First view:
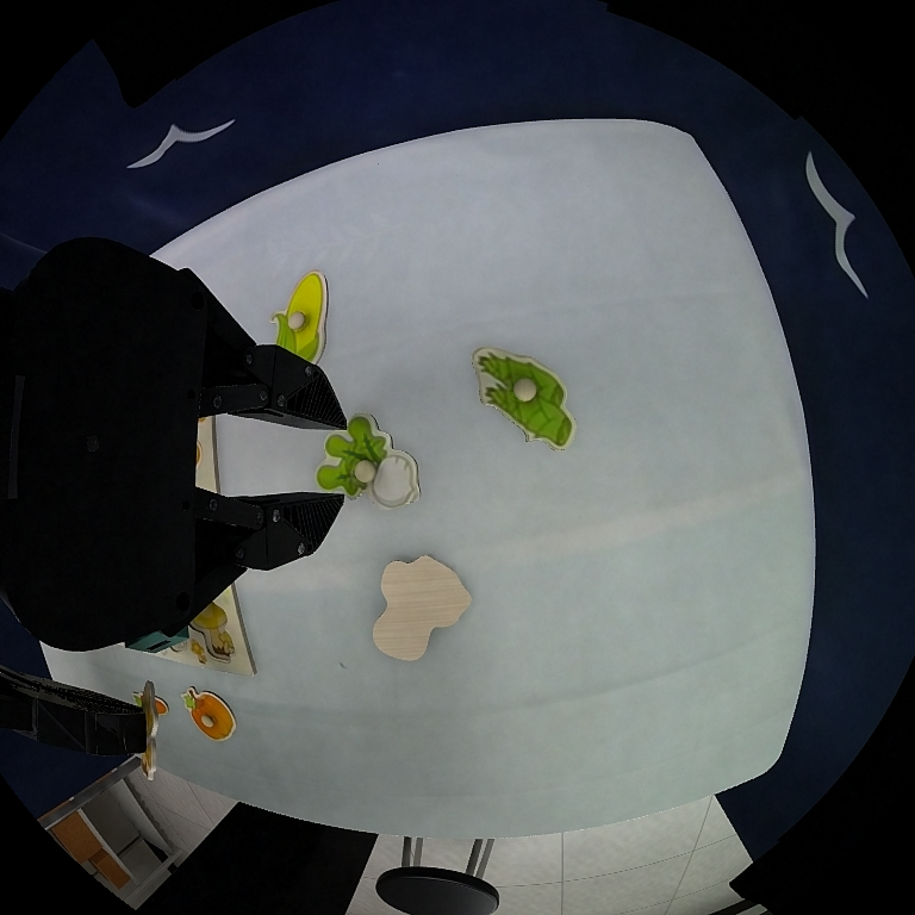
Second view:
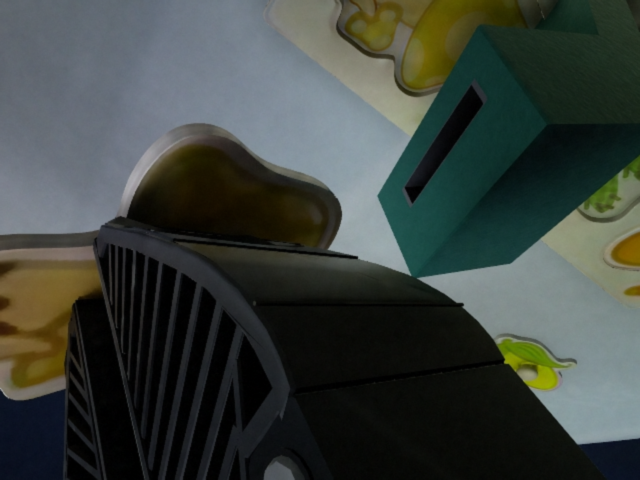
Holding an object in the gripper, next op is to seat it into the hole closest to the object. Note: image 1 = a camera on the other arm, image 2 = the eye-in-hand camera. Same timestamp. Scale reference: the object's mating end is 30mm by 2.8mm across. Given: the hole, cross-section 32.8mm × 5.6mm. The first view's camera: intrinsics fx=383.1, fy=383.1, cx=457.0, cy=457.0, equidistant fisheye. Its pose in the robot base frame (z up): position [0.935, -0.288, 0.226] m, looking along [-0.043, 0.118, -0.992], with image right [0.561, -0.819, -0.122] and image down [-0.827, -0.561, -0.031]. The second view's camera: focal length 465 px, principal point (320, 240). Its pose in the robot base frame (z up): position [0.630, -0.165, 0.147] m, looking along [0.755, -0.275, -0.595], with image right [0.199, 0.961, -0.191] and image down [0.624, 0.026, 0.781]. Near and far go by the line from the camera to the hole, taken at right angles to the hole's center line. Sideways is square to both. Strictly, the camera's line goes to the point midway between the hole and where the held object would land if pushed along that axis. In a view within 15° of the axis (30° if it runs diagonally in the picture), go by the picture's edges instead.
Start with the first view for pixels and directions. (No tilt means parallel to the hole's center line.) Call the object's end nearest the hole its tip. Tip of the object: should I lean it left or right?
Left.

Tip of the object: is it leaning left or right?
Right.

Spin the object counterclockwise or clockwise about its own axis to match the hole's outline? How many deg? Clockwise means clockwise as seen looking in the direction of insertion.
clockwise, 12 deg

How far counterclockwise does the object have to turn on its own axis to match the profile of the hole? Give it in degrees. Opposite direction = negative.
-12

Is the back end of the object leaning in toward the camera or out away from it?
toward

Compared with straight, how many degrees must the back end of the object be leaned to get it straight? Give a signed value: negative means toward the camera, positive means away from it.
+12°

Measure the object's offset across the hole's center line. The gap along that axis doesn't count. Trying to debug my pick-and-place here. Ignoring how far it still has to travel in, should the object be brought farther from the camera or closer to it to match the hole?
Farther

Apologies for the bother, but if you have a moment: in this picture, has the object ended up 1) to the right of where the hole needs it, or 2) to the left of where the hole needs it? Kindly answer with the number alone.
2

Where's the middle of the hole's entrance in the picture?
(158, 645)

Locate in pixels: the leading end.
(148, 681)

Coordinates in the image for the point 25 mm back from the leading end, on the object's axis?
(147, 716)

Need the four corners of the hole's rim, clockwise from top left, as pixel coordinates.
(145, 649), (165, 640), (171, 641), (151, 650)

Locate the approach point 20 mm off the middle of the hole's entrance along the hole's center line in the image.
(160, 672)

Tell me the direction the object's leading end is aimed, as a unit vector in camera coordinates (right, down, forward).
[-0.37, -0.58, 0.73]

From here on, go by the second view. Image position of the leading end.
(338, 214)

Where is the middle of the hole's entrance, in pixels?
(438, 150)

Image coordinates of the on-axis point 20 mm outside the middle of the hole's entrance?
(360, 153)

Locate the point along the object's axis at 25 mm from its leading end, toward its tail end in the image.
(218, 260)

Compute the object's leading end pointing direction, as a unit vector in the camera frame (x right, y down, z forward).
[0.86, -0.35, 0.37]

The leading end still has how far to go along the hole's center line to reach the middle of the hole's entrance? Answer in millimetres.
28.4 mm

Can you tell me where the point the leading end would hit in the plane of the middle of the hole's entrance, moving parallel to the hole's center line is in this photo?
(456, 204)

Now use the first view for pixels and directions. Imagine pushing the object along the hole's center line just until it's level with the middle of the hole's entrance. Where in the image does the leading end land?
(144, 641)

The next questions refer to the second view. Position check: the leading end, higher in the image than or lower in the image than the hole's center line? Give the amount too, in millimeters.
lower, 12.0 mm

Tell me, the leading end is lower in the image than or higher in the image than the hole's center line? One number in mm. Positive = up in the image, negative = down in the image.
-12.0
